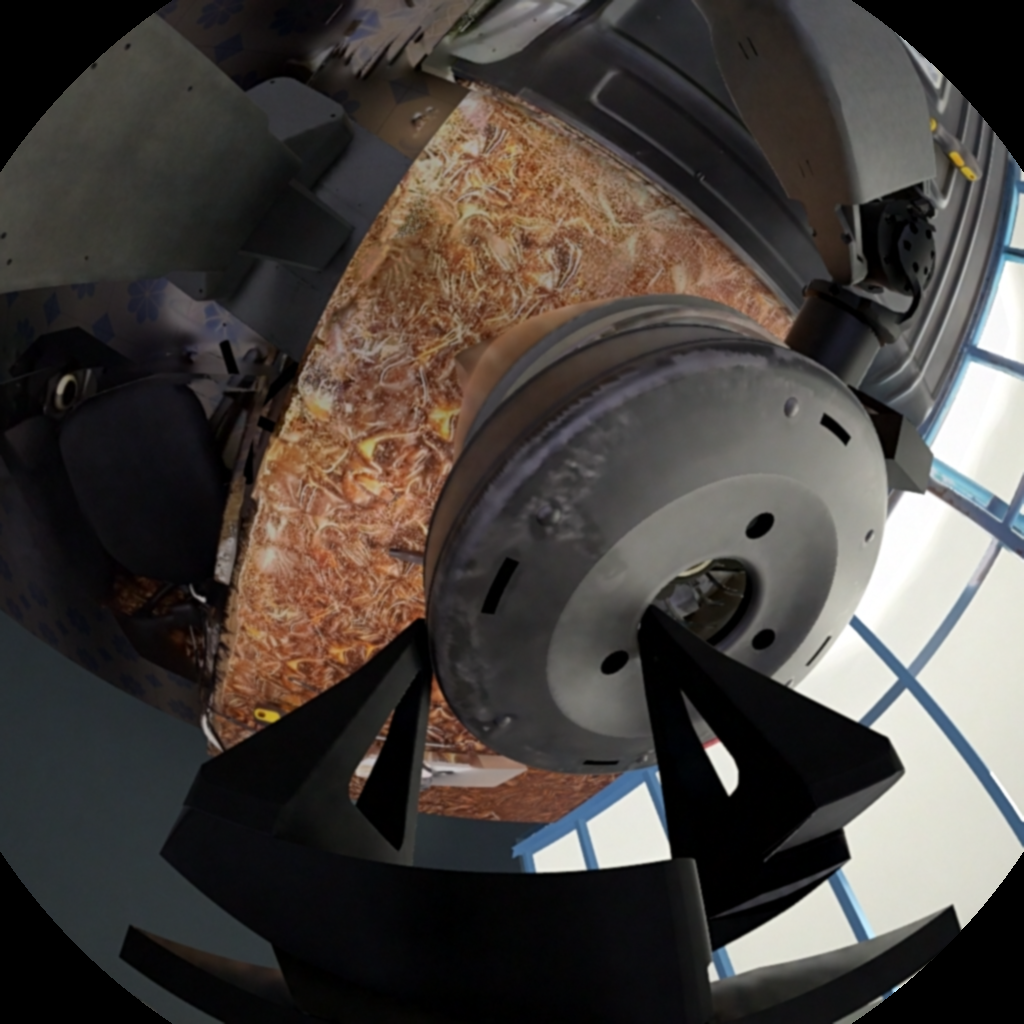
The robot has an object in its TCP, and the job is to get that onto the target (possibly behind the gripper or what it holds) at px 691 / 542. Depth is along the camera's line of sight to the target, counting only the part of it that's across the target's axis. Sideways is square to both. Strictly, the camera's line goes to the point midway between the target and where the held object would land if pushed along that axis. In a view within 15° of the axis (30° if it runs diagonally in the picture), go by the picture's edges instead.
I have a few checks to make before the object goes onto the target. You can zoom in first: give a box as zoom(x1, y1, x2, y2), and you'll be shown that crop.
zoom(330, 130, 950, 750)
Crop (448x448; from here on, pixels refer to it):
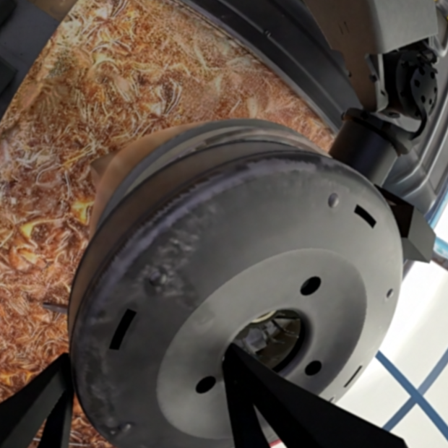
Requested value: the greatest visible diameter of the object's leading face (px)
326 px
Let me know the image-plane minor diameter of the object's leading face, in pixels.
256 px
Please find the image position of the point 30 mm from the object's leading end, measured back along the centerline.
[276, 364]
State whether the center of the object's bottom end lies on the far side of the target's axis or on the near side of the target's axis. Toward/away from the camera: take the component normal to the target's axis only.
far side
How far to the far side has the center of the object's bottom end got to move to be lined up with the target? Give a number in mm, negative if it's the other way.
-1.9
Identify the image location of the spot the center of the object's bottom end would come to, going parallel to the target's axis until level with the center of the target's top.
[242, 318]
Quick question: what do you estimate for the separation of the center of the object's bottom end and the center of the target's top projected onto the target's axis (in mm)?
1.8 mm
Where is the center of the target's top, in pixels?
[261, 298]
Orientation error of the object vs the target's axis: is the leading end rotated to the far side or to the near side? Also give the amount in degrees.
far side, 1°
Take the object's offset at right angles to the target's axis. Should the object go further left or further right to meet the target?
right
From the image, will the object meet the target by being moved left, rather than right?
No
